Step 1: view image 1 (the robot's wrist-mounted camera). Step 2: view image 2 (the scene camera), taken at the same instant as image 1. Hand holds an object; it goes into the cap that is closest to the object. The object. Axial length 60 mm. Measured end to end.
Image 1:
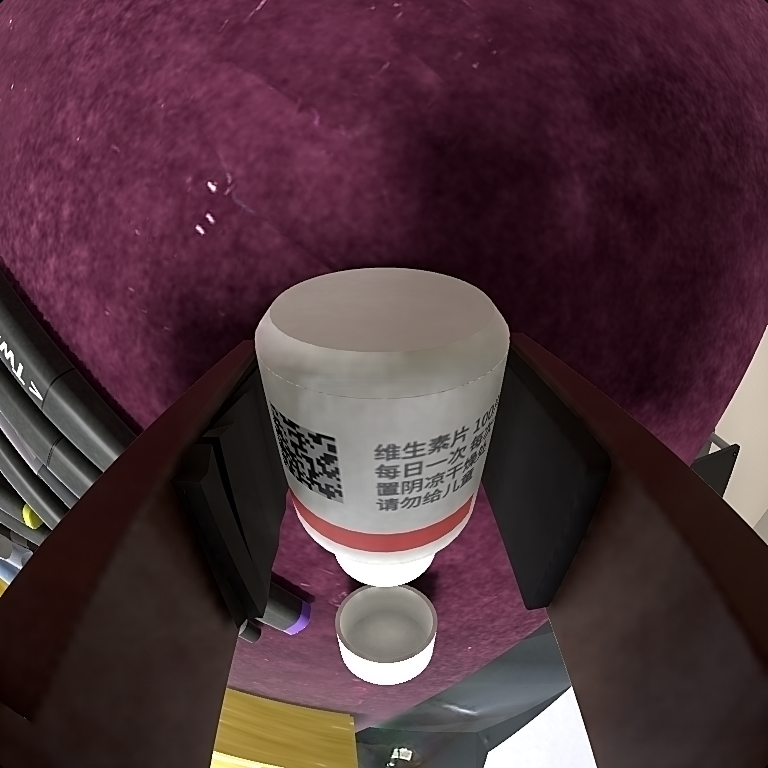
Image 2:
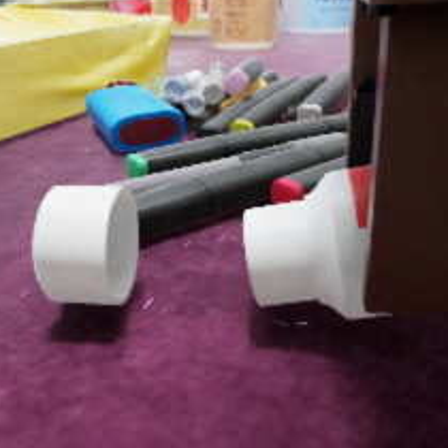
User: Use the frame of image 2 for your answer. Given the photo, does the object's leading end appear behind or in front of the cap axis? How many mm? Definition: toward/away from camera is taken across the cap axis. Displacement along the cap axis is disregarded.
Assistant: behind, 1 mm
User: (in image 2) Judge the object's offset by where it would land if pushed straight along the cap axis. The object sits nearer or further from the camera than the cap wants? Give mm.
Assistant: Further, 1 mm.
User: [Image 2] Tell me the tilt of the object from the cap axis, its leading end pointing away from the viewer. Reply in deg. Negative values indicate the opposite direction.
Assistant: +6
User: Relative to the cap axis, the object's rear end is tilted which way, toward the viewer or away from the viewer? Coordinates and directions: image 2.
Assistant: toward
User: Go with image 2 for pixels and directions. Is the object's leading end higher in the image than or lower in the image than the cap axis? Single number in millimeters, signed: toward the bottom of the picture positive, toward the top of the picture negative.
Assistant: +2
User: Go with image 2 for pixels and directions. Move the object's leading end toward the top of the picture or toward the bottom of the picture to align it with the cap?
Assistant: up
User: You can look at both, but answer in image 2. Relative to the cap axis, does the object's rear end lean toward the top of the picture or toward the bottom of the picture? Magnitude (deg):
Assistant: up, 11°
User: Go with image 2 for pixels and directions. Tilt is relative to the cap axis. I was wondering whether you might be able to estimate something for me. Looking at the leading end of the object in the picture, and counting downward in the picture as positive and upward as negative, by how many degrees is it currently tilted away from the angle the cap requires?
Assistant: +11°
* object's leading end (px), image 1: [385, 541]
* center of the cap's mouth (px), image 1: [386, 619]
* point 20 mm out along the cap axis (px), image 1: [385, 581]
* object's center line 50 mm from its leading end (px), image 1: [382, 359]
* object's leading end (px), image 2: [254, 257]
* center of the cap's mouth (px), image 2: [123, 246]
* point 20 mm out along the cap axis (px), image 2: [199, 249]
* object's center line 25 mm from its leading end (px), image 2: [354, 243]
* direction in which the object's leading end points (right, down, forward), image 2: [-0.97, 0.14, 0.21]
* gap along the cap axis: 34 mm
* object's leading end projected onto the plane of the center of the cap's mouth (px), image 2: [124, 252]
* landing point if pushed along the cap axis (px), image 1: [386, 615]
